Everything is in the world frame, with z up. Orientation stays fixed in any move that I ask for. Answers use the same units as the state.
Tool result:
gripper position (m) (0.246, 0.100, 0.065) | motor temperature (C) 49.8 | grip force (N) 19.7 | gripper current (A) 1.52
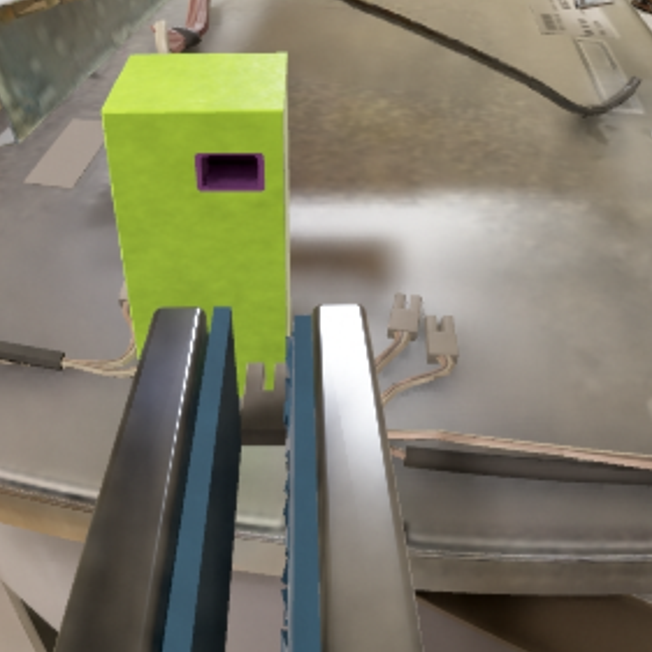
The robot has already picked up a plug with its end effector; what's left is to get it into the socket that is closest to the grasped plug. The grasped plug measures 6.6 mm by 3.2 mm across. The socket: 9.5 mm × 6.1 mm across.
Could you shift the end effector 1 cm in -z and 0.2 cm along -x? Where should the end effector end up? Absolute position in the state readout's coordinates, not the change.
(0.244, 0.100, 0.055)
